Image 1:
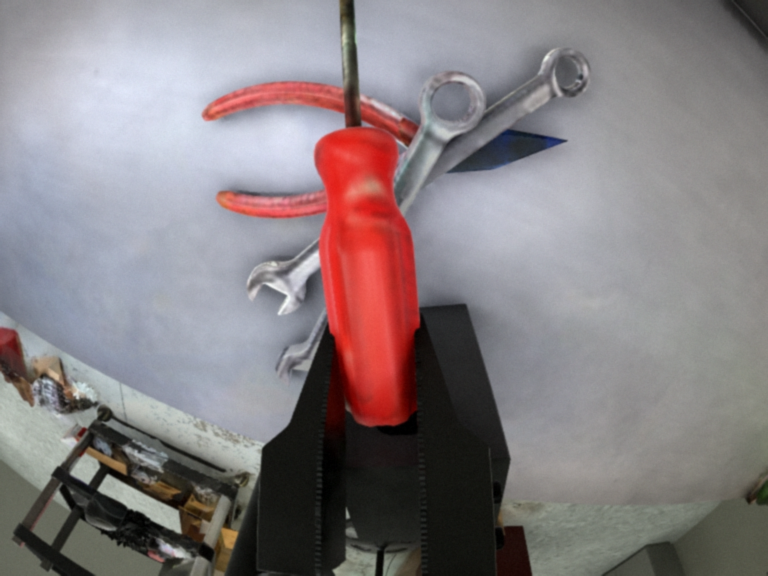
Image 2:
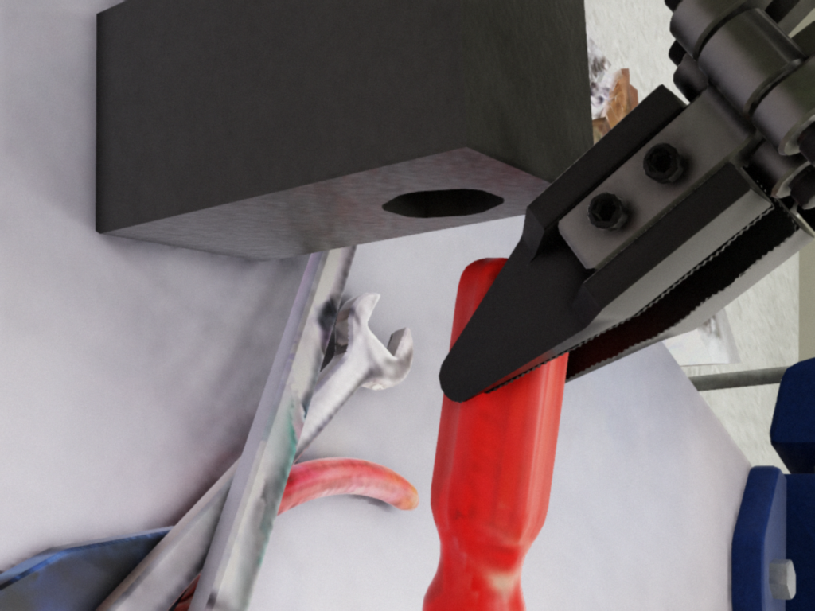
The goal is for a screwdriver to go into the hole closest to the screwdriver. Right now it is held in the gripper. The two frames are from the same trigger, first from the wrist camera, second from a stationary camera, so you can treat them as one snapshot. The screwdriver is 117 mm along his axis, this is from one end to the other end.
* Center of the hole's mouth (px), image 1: (404, 409)
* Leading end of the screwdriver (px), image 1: (384, 413)
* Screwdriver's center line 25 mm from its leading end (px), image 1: (374, 321)
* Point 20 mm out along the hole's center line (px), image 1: (398, 356)
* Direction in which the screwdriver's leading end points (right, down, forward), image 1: [0.10, 0.97, 0.22]
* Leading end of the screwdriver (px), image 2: (521, 260)
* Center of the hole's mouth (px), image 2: (442, 204)
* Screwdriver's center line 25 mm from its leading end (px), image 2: (501, 400)
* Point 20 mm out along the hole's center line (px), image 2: (447, 312)
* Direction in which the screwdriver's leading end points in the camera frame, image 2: [0.14, -0.99, 0.00]
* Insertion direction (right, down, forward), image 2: [-0.04, -0.99, 0.13]
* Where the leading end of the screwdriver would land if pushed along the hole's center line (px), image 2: (517, 195)
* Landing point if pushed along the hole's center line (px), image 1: (389, 442)
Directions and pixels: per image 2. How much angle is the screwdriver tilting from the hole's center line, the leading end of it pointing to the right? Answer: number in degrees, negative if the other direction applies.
11
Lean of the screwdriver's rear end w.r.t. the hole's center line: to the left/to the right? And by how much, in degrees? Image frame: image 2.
11° left
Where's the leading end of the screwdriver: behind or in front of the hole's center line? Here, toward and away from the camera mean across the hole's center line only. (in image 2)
In front
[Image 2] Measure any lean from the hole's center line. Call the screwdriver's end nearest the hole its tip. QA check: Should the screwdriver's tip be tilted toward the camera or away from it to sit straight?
The tip should be tilted 6° away from the camera.
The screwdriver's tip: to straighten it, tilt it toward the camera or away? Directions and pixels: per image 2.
Away, by 6°.
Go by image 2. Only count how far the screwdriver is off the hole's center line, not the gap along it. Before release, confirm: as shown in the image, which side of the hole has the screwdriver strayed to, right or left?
Right
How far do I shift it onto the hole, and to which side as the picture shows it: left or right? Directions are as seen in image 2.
13.6 mm to the left
